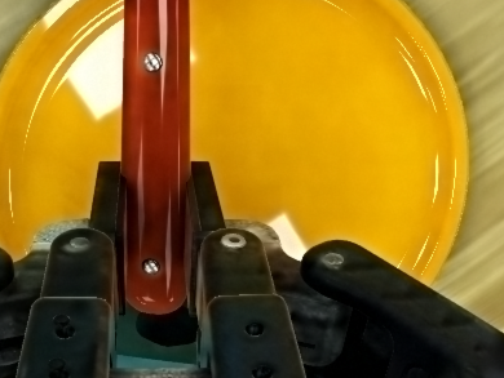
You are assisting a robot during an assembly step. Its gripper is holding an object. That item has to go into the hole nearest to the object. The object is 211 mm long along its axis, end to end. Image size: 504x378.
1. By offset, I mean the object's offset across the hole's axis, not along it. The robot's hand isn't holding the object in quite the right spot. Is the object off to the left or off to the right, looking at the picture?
It's off to the left.
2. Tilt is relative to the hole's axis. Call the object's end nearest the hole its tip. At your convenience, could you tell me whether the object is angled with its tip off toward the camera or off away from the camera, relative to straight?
Toward
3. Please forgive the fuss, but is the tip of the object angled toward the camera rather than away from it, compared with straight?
Yes
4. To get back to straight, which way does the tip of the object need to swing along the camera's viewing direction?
Away from the camera
